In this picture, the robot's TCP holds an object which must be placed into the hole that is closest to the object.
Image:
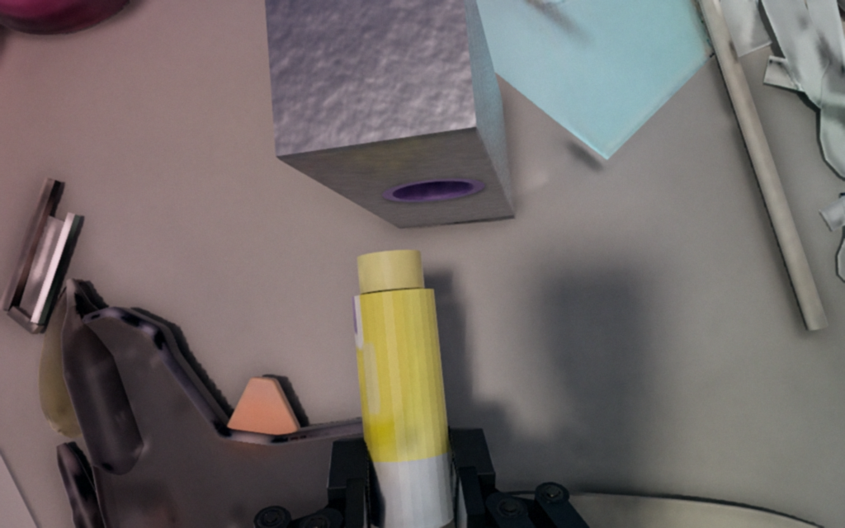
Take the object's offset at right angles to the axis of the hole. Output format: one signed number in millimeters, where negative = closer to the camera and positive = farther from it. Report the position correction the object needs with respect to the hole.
4.0
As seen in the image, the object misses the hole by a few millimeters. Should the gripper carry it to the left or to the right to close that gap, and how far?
To the right, 12.9 mm
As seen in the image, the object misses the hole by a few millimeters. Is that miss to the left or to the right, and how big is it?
To the left, 12.9 mm
